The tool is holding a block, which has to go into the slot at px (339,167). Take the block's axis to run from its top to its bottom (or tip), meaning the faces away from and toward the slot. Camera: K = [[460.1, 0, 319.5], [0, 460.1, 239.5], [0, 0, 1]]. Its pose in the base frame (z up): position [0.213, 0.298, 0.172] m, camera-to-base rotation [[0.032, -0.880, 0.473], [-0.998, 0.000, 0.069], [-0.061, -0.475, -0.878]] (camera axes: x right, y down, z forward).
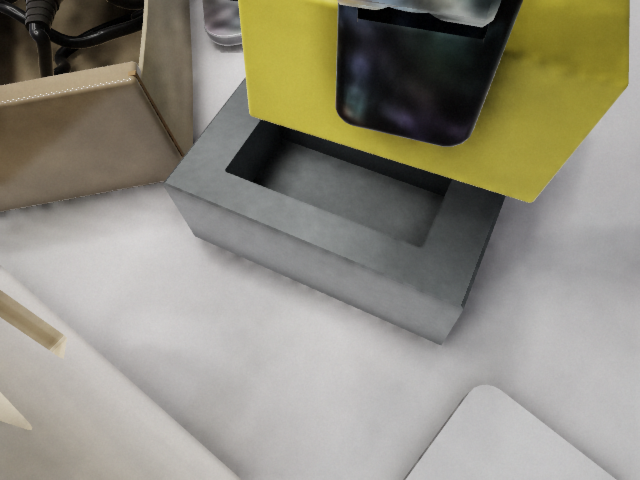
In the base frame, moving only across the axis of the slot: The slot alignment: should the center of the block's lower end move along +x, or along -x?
+x

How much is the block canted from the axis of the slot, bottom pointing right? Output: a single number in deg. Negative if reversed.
-7

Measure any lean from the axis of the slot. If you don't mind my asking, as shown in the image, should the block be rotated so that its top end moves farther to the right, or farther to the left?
Its top end should move 7° farther to the left.

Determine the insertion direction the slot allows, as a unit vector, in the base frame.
[0.00, 0.00, -1.00]

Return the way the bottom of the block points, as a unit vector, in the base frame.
[-0.03, 0.12, -0.99]

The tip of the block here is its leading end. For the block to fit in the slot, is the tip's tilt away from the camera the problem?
No

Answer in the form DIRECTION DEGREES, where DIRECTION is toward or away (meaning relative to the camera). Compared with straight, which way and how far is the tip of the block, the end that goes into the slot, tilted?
toward 2

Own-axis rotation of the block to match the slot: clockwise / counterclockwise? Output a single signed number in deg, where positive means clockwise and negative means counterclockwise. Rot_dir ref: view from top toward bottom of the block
7

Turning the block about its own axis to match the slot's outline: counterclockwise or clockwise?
clockwise

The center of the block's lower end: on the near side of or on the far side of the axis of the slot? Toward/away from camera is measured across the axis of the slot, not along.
near side

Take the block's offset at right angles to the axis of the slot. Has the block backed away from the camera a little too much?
No

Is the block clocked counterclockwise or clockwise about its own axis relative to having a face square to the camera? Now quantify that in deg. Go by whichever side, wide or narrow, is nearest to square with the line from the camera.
3° clockwise
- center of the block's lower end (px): (402, 111)
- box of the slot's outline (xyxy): [223, 101, 459, 248]
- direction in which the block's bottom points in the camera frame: [-0.06, 0.49, 0.87]
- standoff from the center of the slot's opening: 31.2 mm
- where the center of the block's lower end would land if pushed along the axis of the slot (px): (391, 194)
